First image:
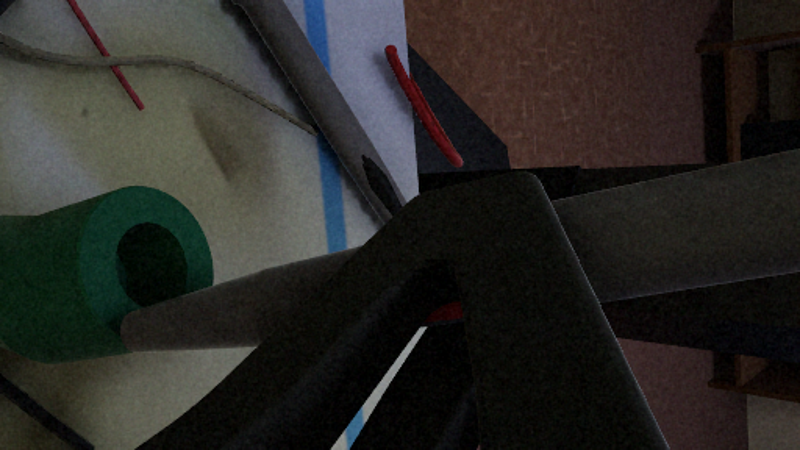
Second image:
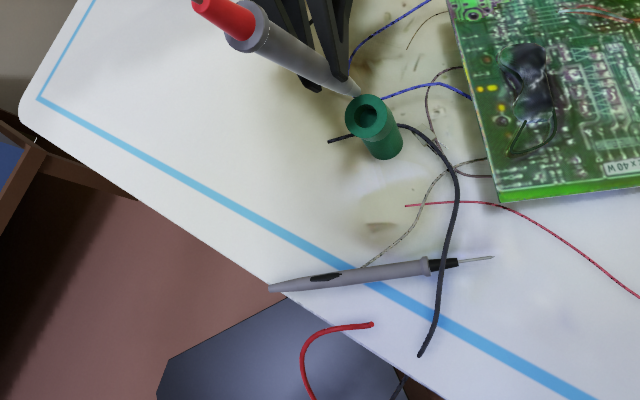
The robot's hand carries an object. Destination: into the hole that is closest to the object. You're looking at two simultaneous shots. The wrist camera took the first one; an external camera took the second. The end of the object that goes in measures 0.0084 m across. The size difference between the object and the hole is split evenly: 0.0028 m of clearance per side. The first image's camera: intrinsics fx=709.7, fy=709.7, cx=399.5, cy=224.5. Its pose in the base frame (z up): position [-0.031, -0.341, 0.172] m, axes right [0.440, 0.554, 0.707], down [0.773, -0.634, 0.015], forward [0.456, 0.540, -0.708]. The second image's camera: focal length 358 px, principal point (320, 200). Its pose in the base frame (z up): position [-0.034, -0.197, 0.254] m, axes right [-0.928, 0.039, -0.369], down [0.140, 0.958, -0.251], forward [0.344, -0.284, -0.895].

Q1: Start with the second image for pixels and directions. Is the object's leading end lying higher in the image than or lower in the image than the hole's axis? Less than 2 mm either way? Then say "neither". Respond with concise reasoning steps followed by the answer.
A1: Leading end at (356, 91), hole at (365, 116)
Gap along the axis ≈ 6.0 mm
Pushed straight in, it lands at (358, 93)
Its miss has a component of 22.6 px up in the image
Scale that way ≈ 1.69 px/mm
Offset = 22.6 / 1.69 = 13.4 mm
Final answer: higher
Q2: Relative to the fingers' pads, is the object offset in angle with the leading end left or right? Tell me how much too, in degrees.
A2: right, 1°
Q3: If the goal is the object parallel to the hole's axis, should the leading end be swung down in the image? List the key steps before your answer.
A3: Leading end at (356, 91)
50 mm back along its center line: (327, 74)
If it were straight, that would be at (329, 68)
The difference has a component of 6.0 px down in the image
At about 2.23 px/mm, that's 6.0 / 2.23 = 2.7 mm
Its tail end leans asin(2.7 / 50) = 3° that way, so its leading end points up in the image
Final answer: yes
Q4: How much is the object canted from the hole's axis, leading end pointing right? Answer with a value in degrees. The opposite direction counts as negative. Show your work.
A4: Leading end at (356, 91)
50 mm back along its center line: (327, 74)
If it were straight, that would be at (329, 68)
The difference has a component of 2.4 px left
At about 2.08 px/mm, that's 2.4 / 2.08 = 1.2 mm
Its tail end leans asin(1.2 / 50) = 1° that way, so its leading end points right
Final answer: 1
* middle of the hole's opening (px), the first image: (153, 265)
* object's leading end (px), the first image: (135, 332)
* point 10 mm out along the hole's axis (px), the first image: (197, 255)
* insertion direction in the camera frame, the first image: [-0.85, 0.19, 0.50]
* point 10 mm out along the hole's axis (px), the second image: (361, 113)
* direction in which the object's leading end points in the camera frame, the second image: [0.36, -0.12, 0.93]
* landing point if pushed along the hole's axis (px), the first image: (108, 336)
